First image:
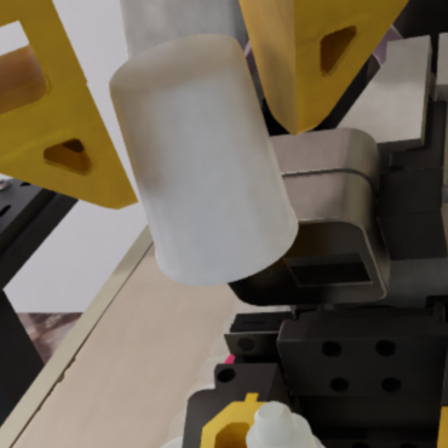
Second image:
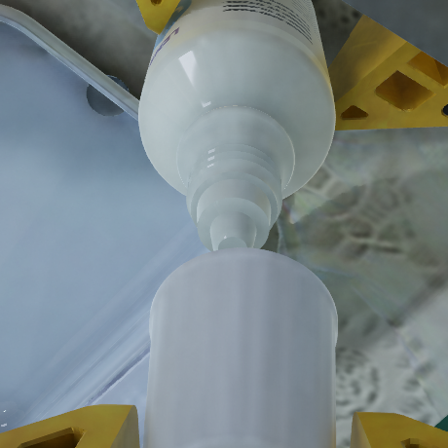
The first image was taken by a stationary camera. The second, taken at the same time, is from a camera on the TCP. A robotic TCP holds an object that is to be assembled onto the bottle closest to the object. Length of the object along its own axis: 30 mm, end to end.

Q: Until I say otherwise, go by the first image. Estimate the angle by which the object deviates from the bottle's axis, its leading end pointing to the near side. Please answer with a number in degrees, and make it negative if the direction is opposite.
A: -1
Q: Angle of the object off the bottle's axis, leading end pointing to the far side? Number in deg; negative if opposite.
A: 1
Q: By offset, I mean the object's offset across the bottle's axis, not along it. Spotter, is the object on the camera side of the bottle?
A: No
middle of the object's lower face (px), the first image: (227, 243)
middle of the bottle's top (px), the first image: (270, 410)
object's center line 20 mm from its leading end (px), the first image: (193, 129)
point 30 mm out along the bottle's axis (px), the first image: (229, 275)
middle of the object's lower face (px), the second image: (243, 322)
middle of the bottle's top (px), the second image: (232, 249)
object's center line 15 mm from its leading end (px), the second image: (240, 405)
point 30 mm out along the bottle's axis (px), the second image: (226, 369)
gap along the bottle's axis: 0.0306 m
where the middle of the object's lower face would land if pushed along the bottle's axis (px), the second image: (247, 204)
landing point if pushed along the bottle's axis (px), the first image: (268, 380)
